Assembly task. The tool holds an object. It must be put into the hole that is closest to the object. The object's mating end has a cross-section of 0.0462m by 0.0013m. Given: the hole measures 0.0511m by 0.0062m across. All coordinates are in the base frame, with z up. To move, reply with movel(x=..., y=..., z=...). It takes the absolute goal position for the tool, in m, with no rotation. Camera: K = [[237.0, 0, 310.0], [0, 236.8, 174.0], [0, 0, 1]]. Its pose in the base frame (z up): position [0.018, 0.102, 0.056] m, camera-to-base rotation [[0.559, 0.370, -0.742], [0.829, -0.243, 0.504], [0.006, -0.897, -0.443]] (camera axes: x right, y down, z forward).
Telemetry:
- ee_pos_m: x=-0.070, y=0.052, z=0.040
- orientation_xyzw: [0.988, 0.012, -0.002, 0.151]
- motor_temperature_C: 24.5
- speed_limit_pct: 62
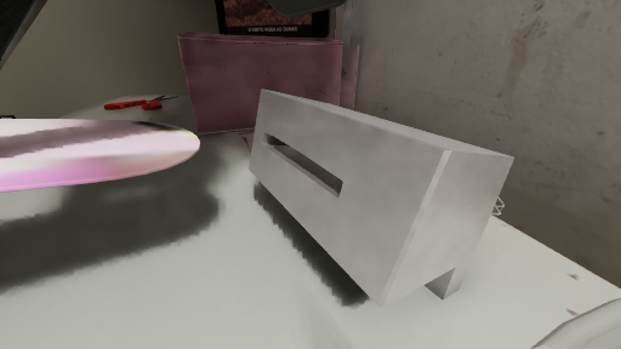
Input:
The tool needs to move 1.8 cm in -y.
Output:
movel(x=-0.070, y=0.034, z=0.040)
